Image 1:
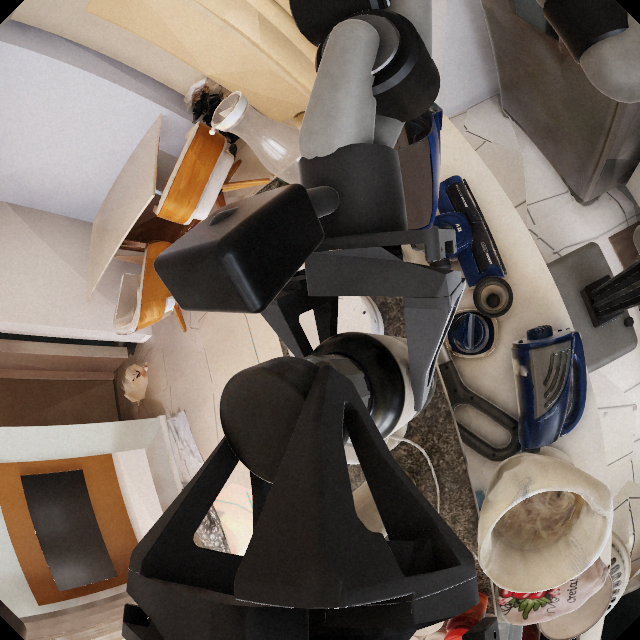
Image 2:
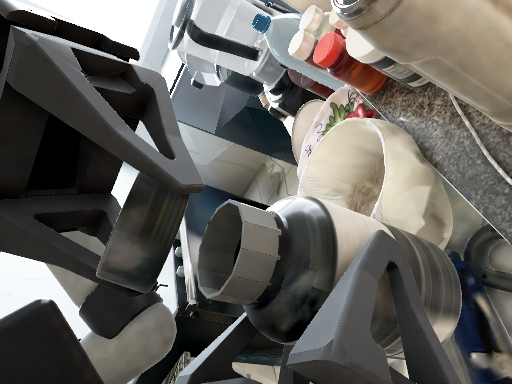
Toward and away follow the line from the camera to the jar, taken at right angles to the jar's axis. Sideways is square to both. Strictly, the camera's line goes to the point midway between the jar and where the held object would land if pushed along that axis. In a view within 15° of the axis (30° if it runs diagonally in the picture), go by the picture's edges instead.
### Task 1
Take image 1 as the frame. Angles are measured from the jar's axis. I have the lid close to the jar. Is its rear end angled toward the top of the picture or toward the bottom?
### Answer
Bottom

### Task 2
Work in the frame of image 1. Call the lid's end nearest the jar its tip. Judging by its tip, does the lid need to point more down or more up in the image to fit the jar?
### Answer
down

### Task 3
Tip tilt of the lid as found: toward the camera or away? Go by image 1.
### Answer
As found, the tip is tilted 3° away from the camera.

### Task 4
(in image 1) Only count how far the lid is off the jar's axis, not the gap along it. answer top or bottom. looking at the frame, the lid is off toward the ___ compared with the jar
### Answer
bottom

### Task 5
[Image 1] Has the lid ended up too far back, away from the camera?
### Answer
No

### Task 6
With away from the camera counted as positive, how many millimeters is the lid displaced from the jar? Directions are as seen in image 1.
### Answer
-4.1 mm

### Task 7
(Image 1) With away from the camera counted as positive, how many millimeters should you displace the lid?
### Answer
4.1 mm
